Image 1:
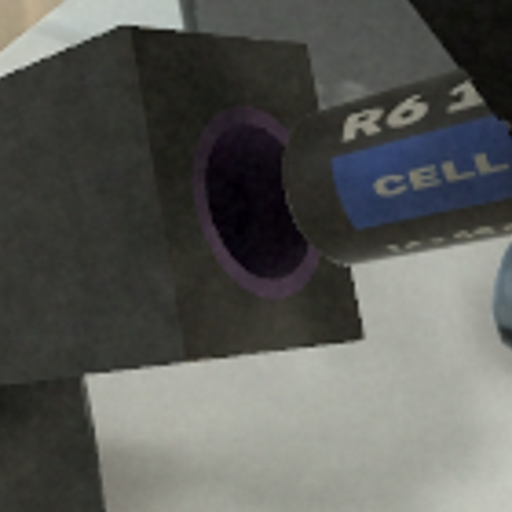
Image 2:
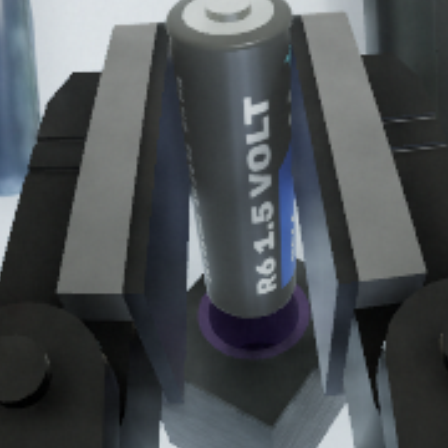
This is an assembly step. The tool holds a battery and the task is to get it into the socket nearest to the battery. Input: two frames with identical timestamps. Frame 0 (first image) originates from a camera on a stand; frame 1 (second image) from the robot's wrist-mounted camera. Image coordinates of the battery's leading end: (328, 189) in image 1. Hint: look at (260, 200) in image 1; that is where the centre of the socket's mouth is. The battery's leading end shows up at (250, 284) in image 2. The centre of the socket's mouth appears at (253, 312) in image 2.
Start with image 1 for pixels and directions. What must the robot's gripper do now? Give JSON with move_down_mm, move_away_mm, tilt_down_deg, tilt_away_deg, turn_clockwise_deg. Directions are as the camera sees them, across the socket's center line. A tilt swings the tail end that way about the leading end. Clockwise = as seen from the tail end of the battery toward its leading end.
{"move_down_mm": -0.5, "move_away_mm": -0.4, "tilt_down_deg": 0, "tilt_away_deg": 0, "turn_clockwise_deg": 0}
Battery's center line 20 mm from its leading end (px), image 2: (243, 196)
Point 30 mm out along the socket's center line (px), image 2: (243, 184)
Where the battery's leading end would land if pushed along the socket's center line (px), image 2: (252, 309)
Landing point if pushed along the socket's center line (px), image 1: (264, 205)
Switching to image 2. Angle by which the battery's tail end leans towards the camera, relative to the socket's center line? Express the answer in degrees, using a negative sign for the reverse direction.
0
